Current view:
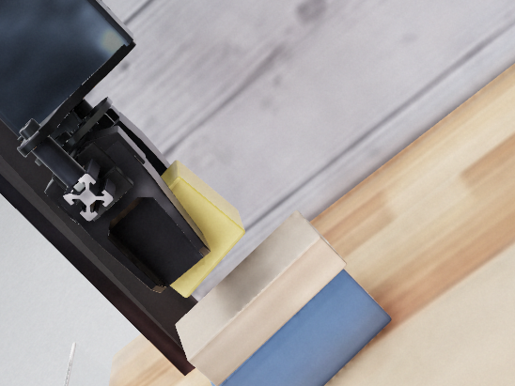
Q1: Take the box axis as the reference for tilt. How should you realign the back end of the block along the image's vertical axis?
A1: Tilt it up

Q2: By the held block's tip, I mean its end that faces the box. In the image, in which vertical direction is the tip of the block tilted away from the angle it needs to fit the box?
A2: Up

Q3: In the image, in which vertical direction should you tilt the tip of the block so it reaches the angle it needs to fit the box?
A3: Down

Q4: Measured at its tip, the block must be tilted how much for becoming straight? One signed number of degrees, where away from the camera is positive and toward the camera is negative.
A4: +8.1°

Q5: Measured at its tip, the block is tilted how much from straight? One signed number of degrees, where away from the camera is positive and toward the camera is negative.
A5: -8.1°

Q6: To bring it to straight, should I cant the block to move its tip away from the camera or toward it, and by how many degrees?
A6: Tip away from the camera, 8.1°
